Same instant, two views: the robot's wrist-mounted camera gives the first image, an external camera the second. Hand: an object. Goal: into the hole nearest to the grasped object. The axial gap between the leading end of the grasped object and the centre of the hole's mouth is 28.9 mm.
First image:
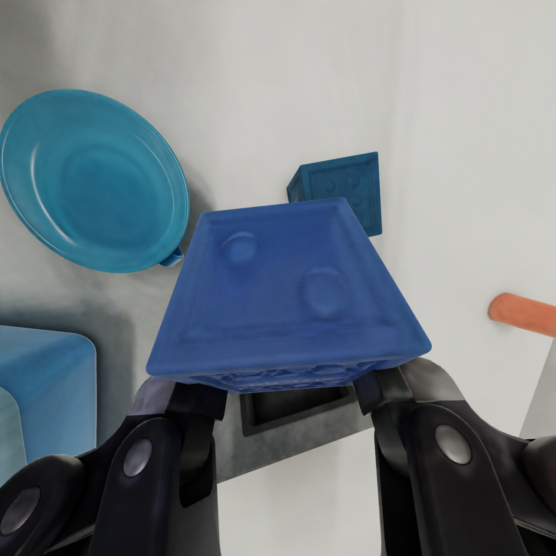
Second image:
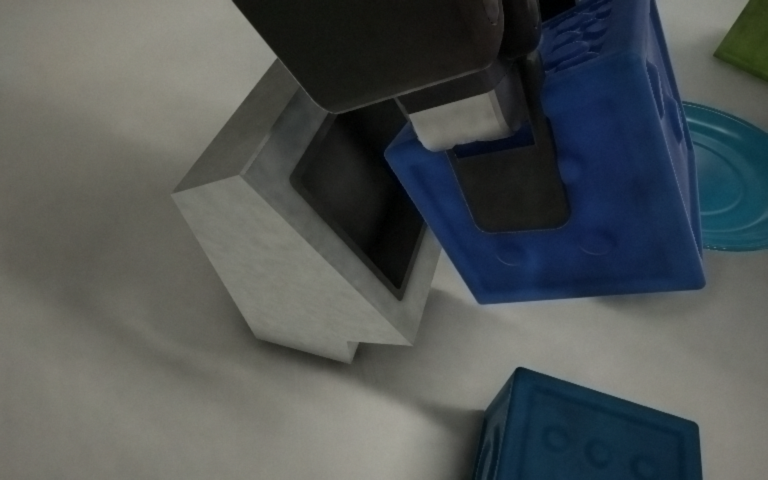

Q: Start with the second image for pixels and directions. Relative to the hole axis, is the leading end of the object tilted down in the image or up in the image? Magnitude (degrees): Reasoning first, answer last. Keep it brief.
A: Leading end at (463, 180)
50 mm back along its center line: (657, 127)
If it were straight, that would be at (661, 145)
The difference has a component of 18.3 px up in the image
At about 4.43 px/mm, that's 18.3 / 4.43 = 4.1 mm
Its back end leans asin(4.1 / 50) = 5° that way, so its leading end points down in the image
So: Down, 5 degrees
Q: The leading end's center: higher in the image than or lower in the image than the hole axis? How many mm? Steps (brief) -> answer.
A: Leading end at (463, 180), hole at (383, 179)
Gap along the axis ≈ 28.9 mm
Pushed straight in, it lands at (386, 194)
Its miss has a component of 15.1 px down in the image
Scale that way ≈ 2.97 px/mm
Offset = 15.1 / 2.97 = 5.1 mm
So: Lower, 5.1 mm
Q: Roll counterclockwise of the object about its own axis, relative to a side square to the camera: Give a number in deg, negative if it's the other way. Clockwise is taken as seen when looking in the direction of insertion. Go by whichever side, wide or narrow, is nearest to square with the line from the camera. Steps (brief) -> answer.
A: Across its leading end, its midline runs from (420, 101) to (500, 246)
Square to the camera, that would run from (441, 91) to (486, 267)
So it's rolled about 28° counterclockwise
So: 28
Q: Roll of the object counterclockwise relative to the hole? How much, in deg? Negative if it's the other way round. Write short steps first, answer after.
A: Across its leading end, its midline runs from (420, 101) to (500, 246)
Matched to the hole, that would run from (414, 112) to (503, 235)
So it's rolled about 11° clockwise
So: -11
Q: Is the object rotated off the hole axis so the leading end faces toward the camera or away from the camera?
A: Away
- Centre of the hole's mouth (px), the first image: (285, 357)
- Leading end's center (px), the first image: (286, 328)
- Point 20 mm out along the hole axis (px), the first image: (283, 344)
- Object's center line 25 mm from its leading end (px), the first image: (283, 305)
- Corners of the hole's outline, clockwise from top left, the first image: (238, 330), (310, 309), (350, 395), (248, 429)
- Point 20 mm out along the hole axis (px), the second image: (435, 169)
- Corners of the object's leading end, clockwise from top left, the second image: (450, 62), (518, 197), (478, 308), (379, 154)
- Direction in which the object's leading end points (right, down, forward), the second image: [-0.75, 0.15, 0.65]
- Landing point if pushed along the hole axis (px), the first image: (289, 350)
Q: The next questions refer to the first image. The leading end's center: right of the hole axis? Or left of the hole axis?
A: Right
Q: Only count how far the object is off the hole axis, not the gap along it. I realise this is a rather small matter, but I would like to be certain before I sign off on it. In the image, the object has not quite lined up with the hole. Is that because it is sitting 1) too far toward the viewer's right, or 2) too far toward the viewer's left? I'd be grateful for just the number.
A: 1
